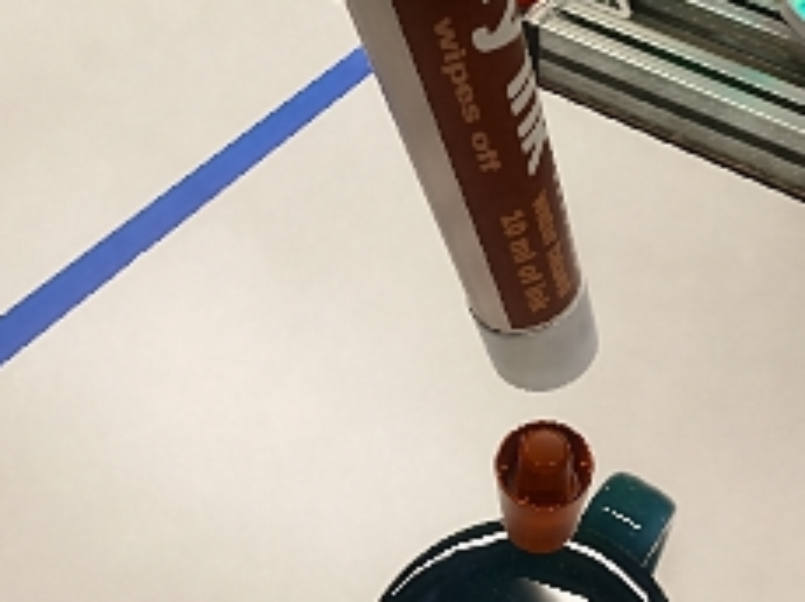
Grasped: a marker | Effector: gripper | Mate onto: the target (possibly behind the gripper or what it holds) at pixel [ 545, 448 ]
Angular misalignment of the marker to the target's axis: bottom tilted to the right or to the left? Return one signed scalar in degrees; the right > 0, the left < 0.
12.6
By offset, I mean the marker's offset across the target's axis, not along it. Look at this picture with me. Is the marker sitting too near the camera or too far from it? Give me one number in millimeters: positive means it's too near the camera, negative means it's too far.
-6.6 mm
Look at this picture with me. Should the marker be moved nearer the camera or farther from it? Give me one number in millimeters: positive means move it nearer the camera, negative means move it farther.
+6.6 mm
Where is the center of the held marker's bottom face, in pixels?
(544, 344)
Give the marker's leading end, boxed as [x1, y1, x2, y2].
[490, 299, 599, 393]
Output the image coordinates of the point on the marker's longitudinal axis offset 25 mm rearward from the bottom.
(512, 247)
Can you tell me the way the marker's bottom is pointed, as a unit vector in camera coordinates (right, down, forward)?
[0.15, 0.62, 0.77]
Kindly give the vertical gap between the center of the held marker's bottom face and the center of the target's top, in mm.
22.0
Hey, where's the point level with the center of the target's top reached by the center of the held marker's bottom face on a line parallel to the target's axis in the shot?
(539, 414)
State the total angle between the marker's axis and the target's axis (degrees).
12.7
